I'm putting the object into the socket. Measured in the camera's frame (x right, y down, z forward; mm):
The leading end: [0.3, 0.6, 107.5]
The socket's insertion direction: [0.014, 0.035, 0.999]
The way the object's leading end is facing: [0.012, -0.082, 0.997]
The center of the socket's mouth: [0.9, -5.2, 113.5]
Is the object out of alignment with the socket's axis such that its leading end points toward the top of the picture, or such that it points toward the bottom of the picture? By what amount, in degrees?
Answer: 7° up

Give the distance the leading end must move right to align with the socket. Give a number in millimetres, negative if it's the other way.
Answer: 0.5

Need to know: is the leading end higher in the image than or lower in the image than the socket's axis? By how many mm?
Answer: 6.1 mm lower
